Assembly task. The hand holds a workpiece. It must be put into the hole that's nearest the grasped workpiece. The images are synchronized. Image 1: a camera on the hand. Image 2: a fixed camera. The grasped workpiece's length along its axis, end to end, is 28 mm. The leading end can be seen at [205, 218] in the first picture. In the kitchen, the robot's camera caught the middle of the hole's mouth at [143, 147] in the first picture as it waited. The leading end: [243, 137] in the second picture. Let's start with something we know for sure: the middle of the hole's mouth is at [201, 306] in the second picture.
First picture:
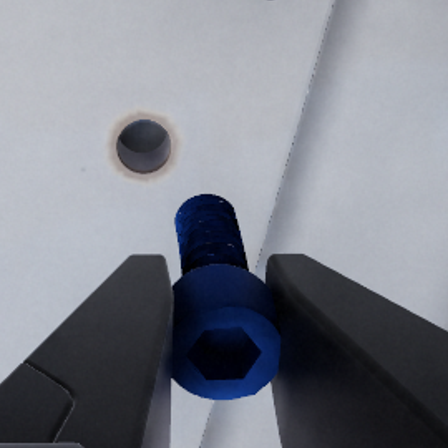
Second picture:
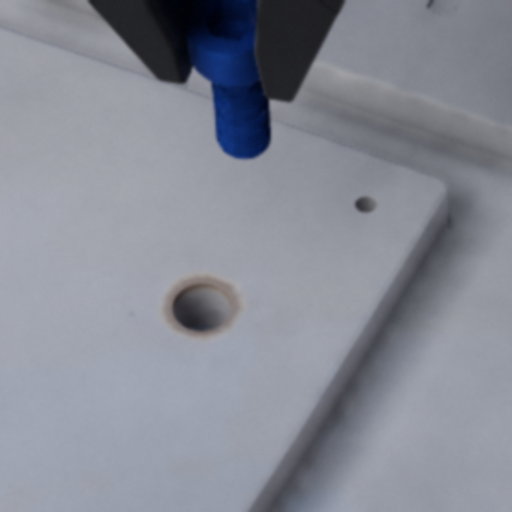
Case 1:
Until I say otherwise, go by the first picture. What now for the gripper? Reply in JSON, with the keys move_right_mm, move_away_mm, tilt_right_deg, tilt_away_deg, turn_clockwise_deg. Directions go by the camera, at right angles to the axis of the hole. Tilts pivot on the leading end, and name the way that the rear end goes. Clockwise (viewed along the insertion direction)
{"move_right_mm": -7.2, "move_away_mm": 1.8, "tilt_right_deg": 2, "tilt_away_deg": -6, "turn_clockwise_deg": 0}
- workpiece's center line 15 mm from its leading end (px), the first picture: [214, 283]
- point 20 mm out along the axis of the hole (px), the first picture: [147, 191]
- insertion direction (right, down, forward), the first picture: [-0.01, -0.35, 0.94]
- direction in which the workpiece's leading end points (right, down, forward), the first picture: [0.01, -0.45, 0.89]
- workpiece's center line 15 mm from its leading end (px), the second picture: [236, 74]
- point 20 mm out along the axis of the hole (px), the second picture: [197, 220]
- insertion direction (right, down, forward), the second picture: [0.08, 0.63, 0.77]
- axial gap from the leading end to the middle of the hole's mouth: 37 mm
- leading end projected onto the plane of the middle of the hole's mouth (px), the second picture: [249, 299]
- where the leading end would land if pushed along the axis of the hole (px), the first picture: [185, 130]
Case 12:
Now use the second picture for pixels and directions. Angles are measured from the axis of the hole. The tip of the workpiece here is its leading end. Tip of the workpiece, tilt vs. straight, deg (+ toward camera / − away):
-6°
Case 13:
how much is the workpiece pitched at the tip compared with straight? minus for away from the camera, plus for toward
-6°
